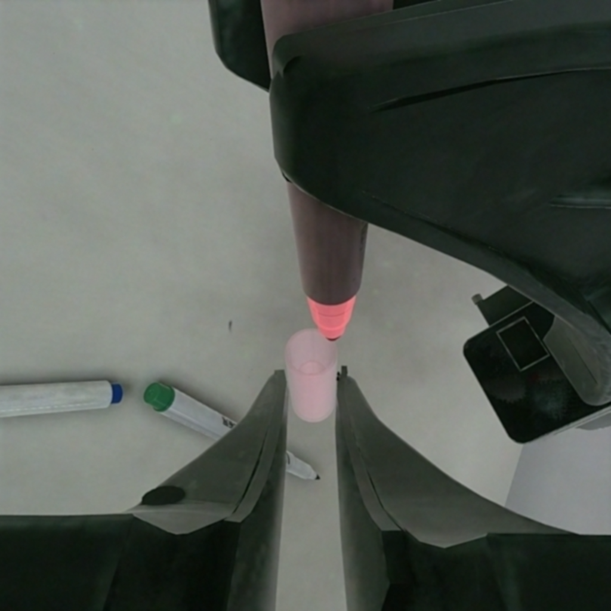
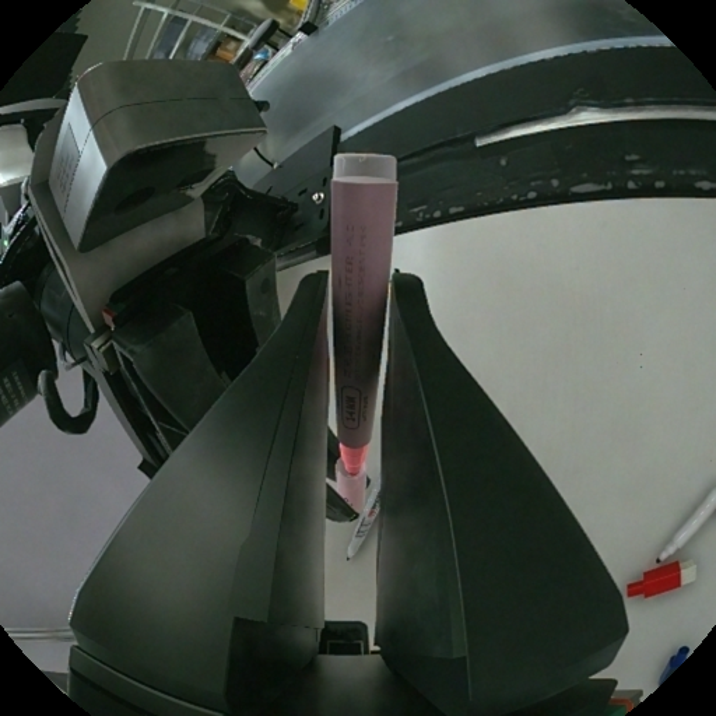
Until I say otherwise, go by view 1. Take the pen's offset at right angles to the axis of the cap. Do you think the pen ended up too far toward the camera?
No
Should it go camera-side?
Yes.
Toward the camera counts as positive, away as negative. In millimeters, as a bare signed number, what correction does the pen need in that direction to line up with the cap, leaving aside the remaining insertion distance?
2.3
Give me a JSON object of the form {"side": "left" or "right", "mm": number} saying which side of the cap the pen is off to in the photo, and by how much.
{"side": "right", "mm": 5.2}
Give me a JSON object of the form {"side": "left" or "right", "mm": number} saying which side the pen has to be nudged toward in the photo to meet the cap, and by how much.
{"side": "left", "mm": 5.2}
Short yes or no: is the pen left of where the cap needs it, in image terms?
No
